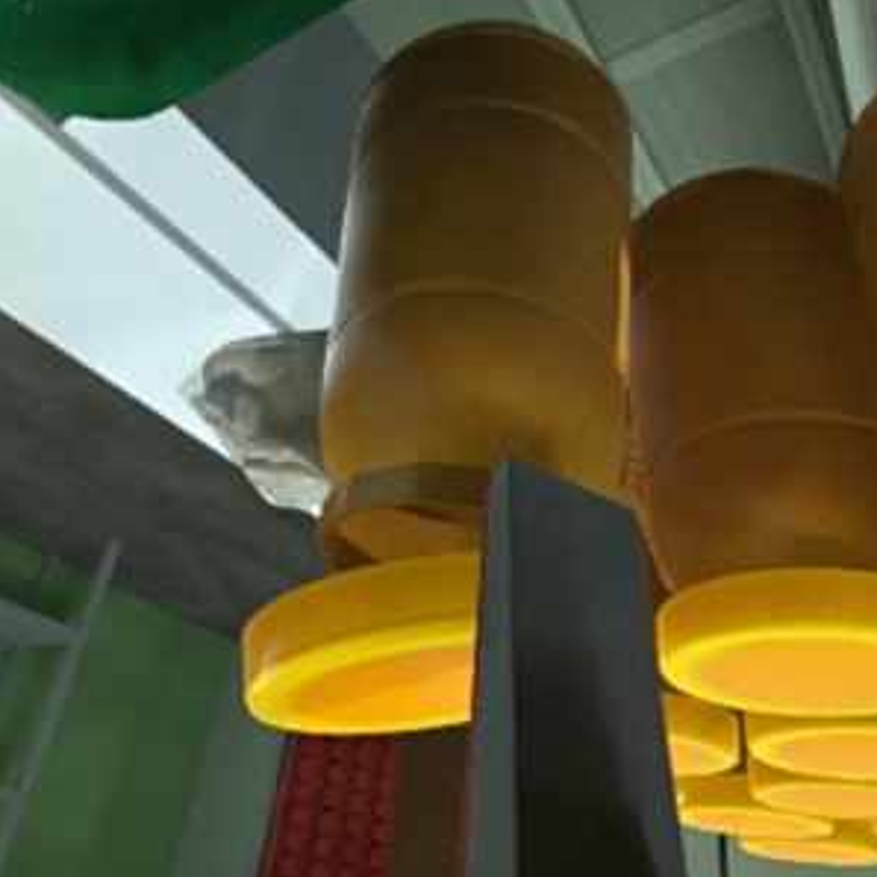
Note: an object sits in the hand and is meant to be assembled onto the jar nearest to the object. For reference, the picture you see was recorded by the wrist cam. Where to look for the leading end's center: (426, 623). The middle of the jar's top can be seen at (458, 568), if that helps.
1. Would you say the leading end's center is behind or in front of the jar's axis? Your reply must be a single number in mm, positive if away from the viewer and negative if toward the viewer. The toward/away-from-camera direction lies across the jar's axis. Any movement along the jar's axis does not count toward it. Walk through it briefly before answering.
Leading end at (426, 623), jar at (458, 568)
Gap along the axis ≈ 12.7 mm
Pushed straight on, it lands at (437, 553)
Its miss has a component of 12.0 px toward the viewer
Scale that way ≈ 2.2 px/mm
Offset = 12.0 / 2.2 = 5.5 mm
Answer: -5.5

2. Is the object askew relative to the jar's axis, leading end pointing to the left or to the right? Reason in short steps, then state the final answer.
Leading end at (426, 623)
10 mm back along its center line: (434, 684)
If it were straight, that would be at (417, 684)
The difference has a component of 16.3 px to the right
At about 6.27 px/mm, that's 16.3 / 6.27 = 2.6 mm
Its rear end leans asin(2.6 / 10) = 15° that way, so its leading end points to the left
Answer: left

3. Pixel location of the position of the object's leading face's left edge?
(245, 645)

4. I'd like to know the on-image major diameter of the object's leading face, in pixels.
361 px

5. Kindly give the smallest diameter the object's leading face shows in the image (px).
113 px

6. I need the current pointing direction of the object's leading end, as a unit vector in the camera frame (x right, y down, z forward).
[-0.14, -0.84, 0.52]

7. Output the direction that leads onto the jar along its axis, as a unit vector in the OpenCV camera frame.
[0.12, -0.83, 0.54]

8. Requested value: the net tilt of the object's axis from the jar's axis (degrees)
15 deg
